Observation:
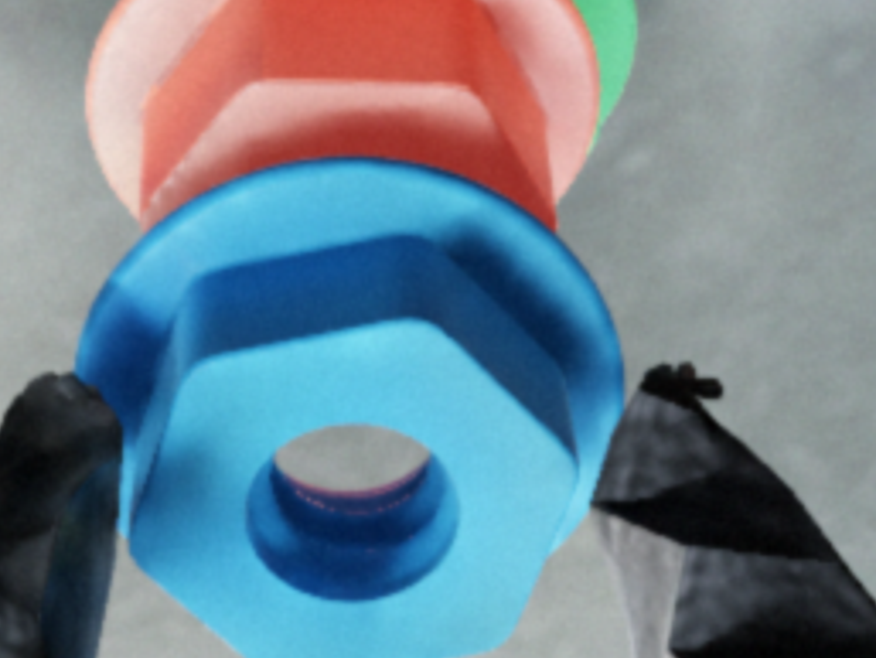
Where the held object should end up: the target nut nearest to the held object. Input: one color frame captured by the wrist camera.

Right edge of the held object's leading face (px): [623, 383]

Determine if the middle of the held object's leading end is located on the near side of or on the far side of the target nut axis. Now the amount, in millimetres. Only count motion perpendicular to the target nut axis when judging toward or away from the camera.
Far side, 5.9 mm

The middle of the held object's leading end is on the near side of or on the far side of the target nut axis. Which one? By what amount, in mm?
Far side, 5.9 mm
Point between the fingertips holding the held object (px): [351, 393]

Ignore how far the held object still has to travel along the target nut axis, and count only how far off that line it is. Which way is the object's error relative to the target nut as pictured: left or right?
Left

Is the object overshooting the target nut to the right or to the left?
left
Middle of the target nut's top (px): [350, 230]
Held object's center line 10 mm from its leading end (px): [351, 486]

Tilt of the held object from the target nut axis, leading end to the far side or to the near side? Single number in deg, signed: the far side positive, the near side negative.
+17

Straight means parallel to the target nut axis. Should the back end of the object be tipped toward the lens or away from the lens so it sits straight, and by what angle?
Away from the lens, 17°
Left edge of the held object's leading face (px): [73, 408]
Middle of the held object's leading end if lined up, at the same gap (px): [355, 331]
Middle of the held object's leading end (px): [348, 396]
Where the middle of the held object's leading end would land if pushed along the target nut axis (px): [343, 295]
